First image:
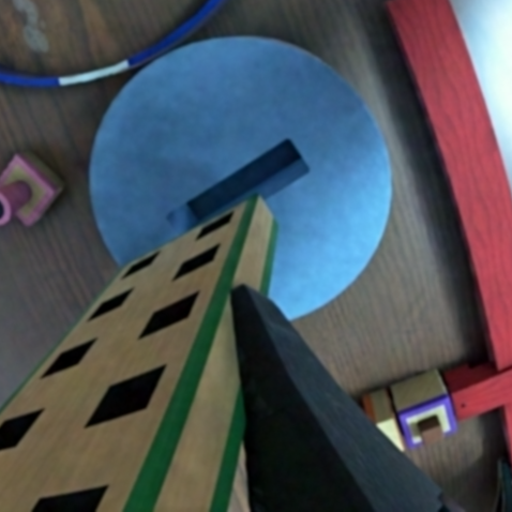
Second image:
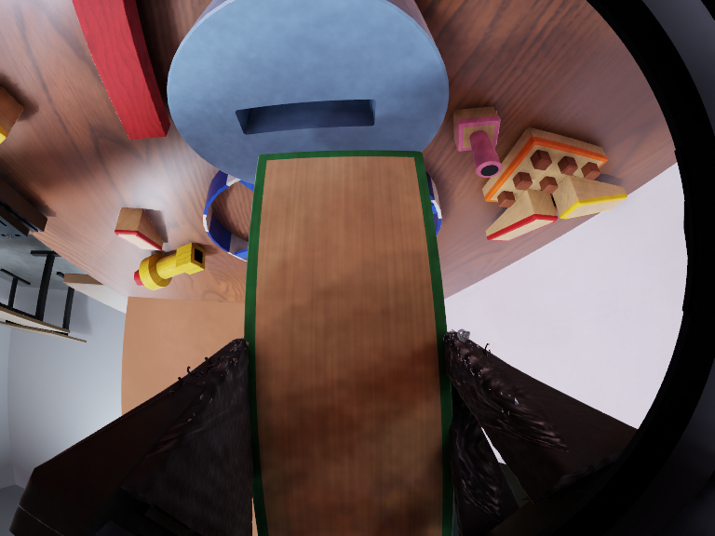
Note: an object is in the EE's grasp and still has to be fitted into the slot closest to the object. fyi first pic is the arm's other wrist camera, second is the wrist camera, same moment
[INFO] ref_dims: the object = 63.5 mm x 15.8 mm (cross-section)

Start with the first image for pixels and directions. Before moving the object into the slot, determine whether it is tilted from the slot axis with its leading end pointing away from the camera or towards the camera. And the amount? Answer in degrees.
1° away
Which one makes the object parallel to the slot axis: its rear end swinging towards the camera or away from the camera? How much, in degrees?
1° away
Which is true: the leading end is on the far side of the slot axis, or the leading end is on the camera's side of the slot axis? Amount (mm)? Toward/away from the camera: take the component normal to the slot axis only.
15.0 mm to the far side
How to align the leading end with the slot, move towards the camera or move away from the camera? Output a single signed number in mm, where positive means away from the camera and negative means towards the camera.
-15.0
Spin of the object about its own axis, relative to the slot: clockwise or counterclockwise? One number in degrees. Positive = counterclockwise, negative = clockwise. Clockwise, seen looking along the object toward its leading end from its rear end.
-2
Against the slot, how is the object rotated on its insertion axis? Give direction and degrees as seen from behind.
Clockwise 2°
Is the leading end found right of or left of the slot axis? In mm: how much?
6.8 mm left
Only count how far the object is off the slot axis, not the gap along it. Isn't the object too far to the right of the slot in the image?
No
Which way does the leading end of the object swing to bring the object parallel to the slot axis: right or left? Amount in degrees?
2° left
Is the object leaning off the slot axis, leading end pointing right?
Yes
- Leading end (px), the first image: (197,248)
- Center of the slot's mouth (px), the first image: (236,194)
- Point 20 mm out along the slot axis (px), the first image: (231,210)
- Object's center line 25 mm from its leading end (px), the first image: (183,274)
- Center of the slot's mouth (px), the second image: (305,116)
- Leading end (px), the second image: (340,160)
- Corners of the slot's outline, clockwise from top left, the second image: (234,110), (376,99), (374,126), (244,135)
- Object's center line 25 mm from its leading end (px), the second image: (341,216)
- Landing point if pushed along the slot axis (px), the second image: (339,108)
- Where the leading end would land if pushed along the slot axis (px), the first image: (209,219)
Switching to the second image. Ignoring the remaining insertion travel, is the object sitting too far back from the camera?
No.
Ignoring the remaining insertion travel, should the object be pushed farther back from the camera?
Yes.
